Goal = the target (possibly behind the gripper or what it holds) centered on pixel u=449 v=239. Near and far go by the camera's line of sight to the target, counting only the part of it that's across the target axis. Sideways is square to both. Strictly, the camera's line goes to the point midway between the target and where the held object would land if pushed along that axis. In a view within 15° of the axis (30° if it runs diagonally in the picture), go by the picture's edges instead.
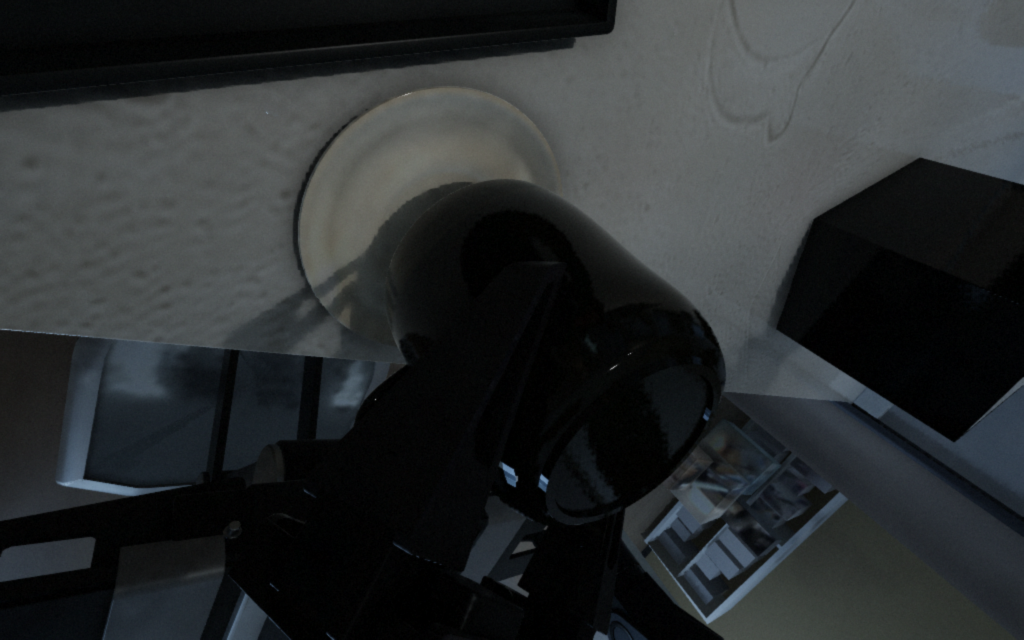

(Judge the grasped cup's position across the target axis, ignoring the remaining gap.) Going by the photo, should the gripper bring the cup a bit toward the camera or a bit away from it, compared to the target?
A bit toward the camera, 16 mm.

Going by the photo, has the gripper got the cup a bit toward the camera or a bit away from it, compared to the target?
A bit away from the camera, 16 mm.

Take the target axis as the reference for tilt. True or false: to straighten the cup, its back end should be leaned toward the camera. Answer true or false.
false

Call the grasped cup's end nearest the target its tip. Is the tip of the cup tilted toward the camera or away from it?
away
